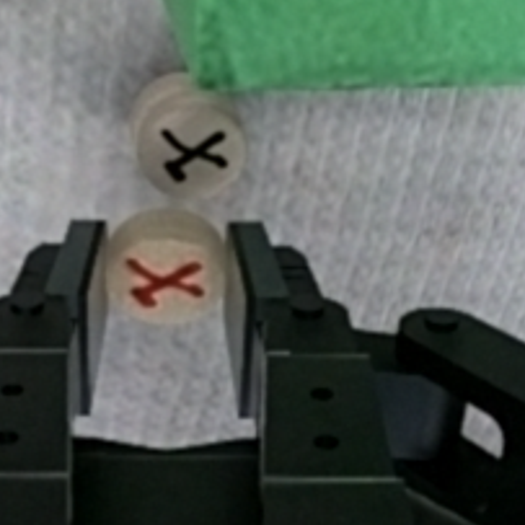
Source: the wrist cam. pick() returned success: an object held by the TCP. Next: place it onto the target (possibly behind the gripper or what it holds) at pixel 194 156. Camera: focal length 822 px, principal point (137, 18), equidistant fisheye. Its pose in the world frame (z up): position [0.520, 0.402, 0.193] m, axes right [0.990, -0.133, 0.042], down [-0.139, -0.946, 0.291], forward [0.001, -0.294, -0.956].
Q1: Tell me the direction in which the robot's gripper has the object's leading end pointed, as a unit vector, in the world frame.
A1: [0.10, 0.12, -0.99]

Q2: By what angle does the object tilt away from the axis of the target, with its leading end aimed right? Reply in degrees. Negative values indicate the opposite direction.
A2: 6

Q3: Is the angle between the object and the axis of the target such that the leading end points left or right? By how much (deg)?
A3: Right, 6°

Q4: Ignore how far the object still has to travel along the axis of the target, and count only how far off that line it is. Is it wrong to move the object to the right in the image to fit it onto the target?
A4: No

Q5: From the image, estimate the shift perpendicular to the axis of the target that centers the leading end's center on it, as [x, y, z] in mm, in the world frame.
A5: [8.8, 9.5, 0.0]

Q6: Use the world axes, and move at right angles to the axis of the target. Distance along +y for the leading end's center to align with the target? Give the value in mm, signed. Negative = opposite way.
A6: 9.5

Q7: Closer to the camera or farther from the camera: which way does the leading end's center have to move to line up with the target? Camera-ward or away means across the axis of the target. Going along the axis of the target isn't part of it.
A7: Closer

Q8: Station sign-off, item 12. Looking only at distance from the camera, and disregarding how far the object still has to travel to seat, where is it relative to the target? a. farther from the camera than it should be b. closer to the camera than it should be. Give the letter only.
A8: a

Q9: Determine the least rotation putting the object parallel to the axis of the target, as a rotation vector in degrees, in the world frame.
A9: [-7, 6, 0]

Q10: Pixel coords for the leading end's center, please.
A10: (166, 250)

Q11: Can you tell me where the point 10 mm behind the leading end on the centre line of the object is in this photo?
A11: (165, 284)

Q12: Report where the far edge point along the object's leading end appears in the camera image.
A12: (175, 292)

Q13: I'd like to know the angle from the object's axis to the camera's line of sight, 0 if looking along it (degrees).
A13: 41°

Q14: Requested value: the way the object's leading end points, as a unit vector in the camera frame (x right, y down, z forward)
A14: [0.04, -0.42, 0.91]

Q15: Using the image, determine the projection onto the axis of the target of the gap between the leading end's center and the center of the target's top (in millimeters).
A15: 20.8 mm

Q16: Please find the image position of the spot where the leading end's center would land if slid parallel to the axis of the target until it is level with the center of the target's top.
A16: (159, 199)
